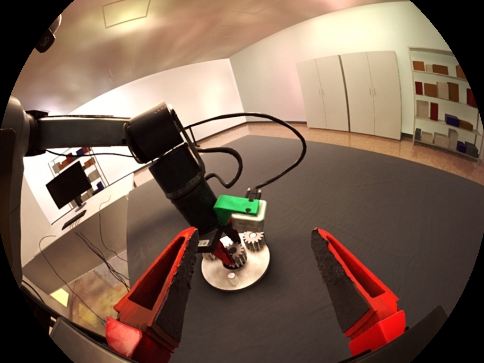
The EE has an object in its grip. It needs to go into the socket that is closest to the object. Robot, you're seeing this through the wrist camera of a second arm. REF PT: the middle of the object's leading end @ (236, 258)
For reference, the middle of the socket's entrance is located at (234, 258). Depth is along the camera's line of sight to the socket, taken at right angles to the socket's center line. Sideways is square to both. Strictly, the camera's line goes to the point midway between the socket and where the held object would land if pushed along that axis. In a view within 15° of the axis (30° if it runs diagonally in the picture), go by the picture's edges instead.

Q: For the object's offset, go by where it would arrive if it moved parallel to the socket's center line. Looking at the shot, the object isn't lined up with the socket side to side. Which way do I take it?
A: Left
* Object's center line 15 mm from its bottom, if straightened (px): (234, 253)
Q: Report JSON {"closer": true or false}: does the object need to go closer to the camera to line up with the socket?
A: {"closer": false}
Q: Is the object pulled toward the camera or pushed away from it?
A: pulled
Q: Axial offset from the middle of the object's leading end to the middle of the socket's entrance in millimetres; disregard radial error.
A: Unclear from this far: about 0 to 25 mm. A closer look would settle it.
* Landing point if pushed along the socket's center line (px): (237, 260)
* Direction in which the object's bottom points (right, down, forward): [0.25, 0.84, 0.47]
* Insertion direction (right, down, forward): [0.25, 0.85, 0.46]
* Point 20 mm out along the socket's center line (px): (231, 252)
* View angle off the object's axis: 38°
